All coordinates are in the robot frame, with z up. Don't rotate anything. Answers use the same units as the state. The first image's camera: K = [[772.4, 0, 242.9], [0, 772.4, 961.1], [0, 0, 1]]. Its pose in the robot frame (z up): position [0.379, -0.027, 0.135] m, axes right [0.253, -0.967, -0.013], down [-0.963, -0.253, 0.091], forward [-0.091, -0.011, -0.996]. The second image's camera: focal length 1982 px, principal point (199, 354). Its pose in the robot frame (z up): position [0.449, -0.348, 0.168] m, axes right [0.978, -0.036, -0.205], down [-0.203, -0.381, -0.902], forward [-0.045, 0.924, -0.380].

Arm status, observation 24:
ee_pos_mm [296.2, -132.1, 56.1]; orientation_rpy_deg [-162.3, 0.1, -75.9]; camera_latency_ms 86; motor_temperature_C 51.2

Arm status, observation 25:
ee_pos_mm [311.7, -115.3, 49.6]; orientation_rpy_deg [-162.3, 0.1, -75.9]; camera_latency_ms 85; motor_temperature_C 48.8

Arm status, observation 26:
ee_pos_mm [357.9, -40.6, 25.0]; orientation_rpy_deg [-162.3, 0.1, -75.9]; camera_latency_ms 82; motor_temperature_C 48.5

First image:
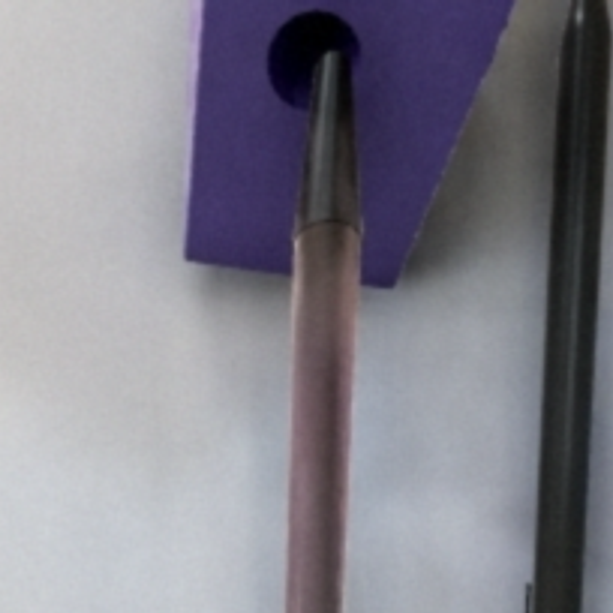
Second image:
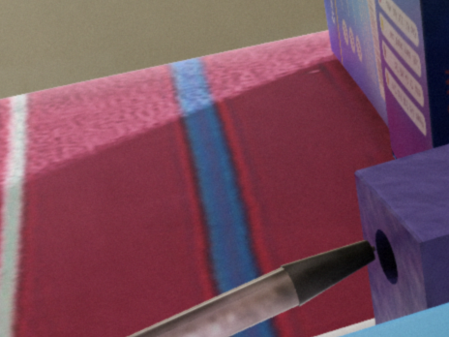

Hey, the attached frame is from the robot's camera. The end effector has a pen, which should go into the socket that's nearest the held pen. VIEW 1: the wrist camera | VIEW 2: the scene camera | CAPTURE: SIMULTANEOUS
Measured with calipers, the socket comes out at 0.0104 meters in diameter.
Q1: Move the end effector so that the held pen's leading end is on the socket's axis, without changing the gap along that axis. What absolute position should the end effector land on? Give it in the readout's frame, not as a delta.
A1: [357.4, -38.6, 21.8]
